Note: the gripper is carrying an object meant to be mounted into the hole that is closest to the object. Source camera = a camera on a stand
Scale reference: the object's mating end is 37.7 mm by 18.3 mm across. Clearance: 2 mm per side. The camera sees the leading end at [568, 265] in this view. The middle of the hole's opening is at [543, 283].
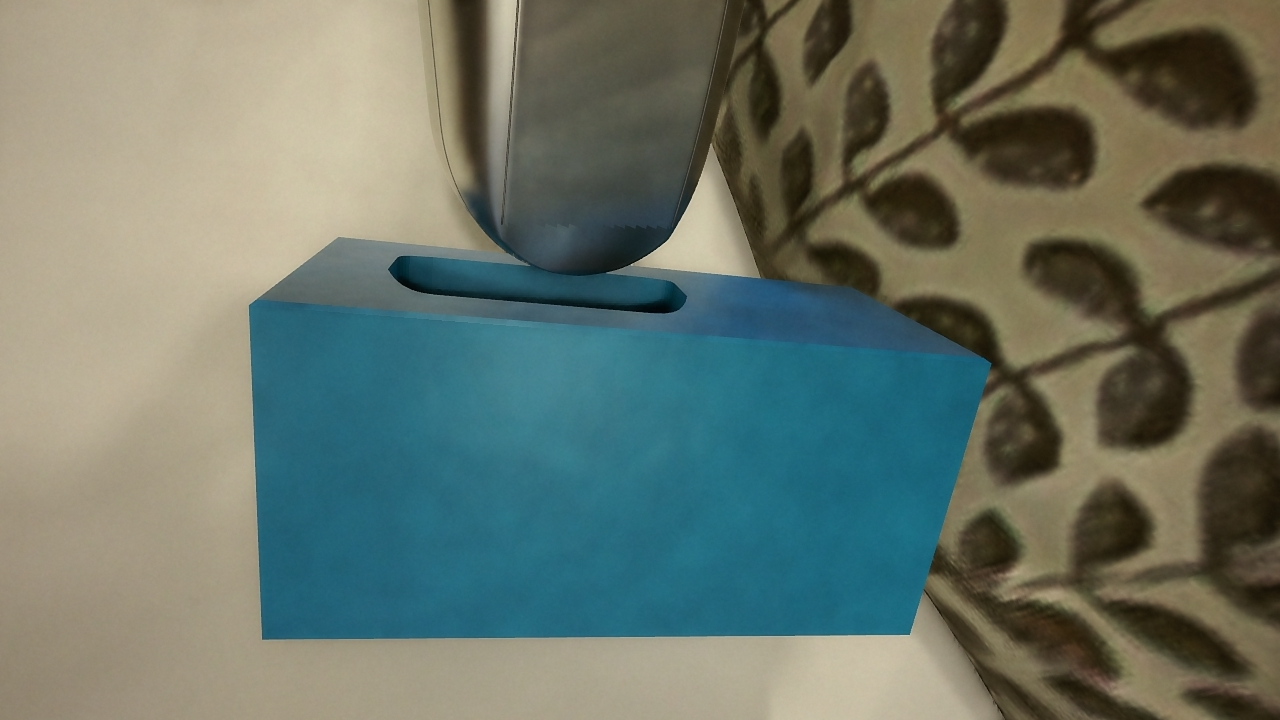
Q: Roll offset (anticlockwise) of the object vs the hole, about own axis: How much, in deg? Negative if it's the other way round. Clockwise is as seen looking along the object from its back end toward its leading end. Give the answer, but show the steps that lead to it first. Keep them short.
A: Across its leading end, its midline runs from [517, 266] to [615, 265]
Matched to the hole, that would run from [514, 261] to [620, 270]
So it's rolled about 17° anticlockwise
Final answer: 17
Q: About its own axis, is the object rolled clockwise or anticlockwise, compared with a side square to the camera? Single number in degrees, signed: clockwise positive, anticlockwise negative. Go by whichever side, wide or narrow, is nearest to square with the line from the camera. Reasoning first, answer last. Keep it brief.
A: Across its leading end, its midline runs from [517, 266] to [615, 265]
Square to the camera, that would run from [514, 260] to [620, 271]
So it's rolled about 23° anticlockwise
Final answer: -23
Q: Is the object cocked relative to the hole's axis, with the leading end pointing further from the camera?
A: yes
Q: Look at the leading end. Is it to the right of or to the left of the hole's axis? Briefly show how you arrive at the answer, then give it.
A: Leading end at [568, 265], hole at [543, 283]
Gap along the axis ≈ 3.0 mm
Pushed straight in, it lands at [565, 287]
Its miss has a component of 22.4 px to the right
Scale that way ≈ 7.21 px/mm
Offset = 22.4 / 7.21 = 3.1 mm
Final answer: right
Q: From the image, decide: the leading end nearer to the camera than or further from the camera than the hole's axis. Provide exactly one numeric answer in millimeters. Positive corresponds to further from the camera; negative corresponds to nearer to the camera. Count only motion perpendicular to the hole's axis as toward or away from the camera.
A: -0.6
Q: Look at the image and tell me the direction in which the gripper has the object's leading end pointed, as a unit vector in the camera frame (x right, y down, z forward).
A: [-0.13, 0.91, 0.40]
